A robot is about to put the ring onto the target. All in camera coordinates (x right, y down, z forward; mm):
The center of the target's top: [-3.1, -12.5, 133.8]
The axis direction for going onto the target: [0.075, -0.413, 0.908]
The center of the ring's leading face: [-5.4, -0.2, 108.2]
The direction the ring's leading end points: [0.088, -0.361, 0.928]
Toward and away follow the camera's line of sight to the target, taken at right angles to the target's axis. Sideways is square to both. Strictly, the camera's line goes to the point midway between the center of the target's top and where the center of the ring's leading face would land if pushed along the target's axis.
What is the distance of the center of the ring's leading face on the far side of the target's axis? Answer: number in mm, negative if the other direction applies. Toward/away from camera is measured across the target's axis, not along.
1
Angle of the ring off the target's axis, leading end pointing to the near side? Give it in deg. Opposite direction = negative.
-2.9
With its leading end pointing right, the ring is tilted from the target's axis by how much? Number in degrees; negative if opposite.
1.6
